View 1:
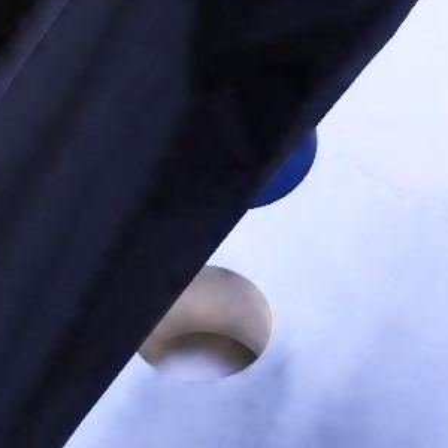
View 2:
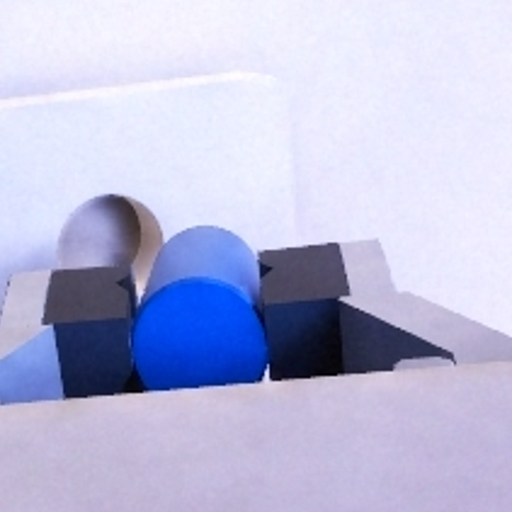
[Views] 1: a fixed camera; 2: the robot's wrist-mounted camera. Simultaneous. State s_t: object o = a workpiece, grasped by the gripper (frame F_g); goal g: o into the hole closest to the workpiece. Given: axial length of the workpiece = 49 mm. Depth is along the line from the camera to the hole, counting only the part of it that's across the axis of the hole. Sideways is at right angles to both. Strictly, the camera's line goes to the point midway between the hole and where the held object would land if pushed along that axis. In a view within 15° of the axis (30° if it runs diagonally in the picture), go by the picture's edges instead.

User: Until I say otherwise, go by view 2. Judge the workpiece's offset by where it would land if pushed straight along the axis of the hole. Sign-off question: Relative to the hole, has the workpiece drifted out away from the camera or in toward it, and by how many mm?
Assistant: Out away from the camera, 7.0 mm

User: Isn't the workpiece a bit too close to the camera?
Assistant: No

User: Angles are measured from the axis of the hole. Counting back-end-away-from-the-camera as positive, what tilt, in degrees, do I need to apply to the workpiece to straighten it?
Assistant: 17 degrees
